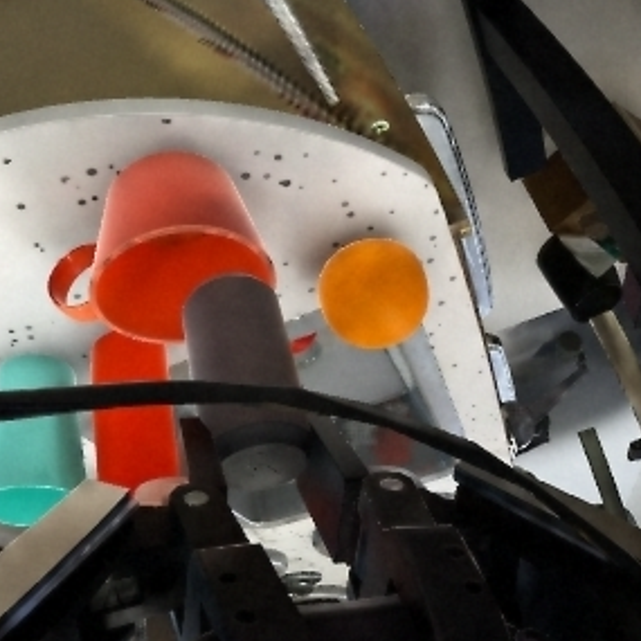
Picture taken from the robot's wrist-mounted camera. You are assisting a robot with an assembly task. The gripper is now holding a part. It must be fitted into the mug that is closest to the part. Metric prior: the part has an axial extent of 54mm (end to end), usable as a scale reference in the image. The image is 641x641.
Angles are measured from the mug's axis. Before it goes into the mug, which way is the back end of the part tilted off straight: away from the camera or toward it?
The back end is tilted 5.5° toward the camera.

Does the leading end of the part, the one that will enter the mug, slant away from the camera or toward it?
away

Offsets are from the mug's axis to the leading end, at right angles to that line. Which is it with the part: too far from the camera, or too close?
Too close to the camera, 10.8 mm.

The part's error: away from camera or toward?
Toward the camera.
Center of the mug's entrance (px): (183, 291)
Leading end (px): (228, 301)
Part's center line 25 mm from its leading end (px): (242, 371)
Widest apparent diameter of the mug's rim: 174 px
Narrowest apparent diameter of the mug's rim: 108 px
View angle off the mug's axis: 51.4°
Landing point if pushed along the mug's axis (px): (221, 263)
